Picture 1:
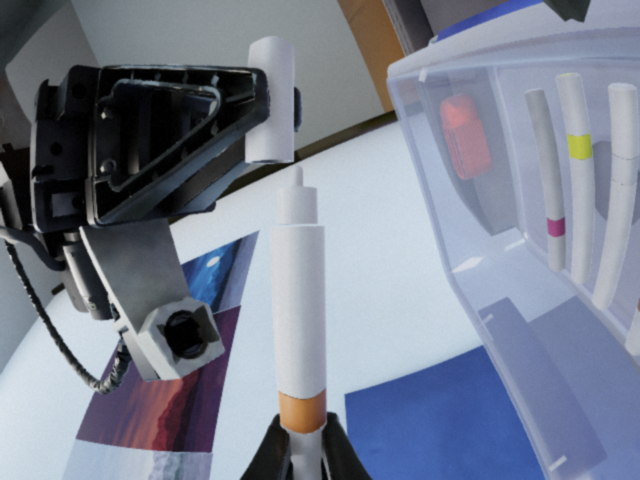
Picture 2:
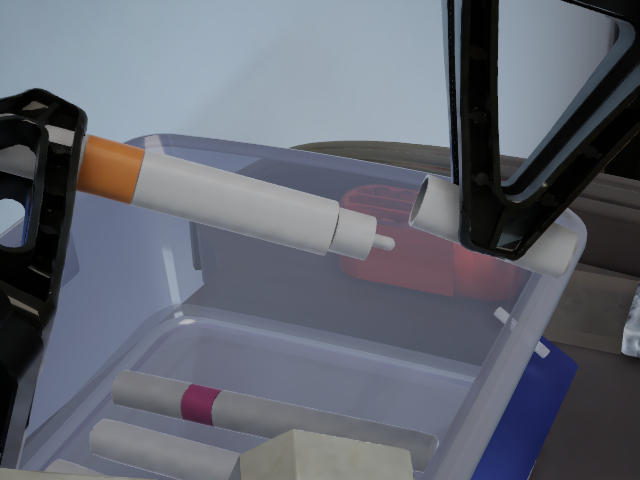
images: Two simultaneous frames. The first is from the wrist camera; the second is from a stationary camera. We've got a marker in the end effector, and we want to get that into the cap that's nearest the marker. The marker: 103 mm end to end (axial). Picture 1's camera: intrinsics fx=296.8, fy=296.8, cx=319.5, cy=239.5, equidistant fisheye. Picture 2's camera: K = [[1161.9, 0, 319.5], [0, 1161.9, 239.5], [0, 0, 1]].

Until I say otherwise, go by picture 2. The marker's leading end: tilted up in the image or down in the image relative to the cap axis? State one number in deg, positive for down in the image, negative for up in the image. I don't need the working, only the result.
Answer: -5

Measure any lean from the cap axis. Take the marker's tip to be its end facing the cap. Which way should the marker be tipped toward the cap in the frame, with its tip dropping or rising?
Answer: dropping

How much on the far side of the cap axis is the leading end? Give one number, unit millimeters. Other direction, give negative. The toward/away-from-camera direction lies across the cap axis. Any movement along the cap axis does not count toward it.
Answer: -1

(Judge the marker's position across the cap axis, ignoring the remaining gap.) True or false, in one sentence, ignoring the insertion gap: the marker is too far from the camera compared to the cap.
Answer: False, it is not too far from the camera.

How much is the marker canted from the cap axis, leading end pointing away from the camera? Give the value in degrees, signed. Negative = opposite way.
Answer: 6

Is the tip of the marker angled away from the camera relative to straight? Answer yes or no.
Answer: yes
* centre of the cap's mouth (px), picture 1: (269, 161)
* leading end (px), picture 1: (297, 165)
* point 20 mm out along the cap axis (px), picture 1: (271, 231)
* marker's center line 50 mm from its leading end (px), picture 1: (301, 354)
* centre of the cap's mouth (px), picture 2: (419, 200)
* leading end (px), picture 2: (394, 245)
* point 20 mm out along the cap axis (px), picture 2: (338, 169)
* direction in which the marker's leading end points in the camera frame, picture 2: [0.95, 0.25, 0.18]
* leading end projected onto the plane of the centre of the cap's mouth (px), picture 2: (402, 248)
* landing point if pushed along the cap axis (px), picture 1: (297, 158)
